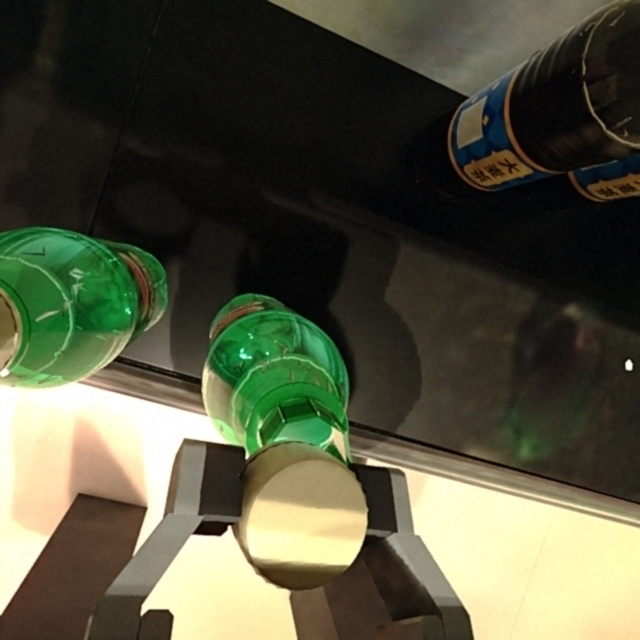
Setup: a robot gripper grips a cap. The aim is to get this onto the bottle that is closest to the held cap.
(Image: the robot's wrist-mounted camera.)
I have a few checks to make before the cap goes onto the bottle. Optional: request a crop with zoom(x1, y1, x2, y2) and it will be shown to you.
zoom(180, 340, 440, 600)
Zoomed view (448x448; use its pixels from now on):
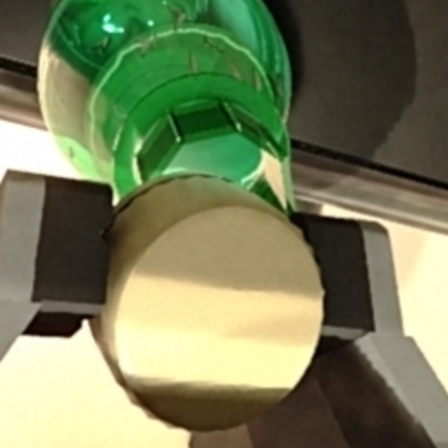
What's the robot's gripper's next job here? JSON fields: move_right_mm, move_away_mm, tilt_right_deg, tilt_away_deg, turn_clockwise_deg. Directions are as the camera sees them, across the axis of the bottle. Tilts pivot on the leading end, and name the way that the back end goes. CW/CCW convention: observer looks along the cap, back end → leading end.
{"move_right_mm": 8.9, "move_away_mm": -5.2, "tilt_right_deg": -11, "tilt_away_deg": 6, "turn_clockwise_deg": 0}
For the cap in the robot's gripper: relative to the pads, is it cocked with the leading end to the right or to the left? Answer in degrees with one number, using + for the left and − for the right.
-1
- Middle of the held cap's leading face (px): (183, 273)
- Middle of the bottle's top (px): (219, 201)
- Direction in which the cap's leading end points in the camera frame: [-0.34, 0.05, 0.94]
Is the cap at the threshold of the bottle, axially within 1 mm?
No
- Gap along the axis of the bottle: 7.4 mm
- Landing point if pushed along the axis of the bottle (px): (177, 250)
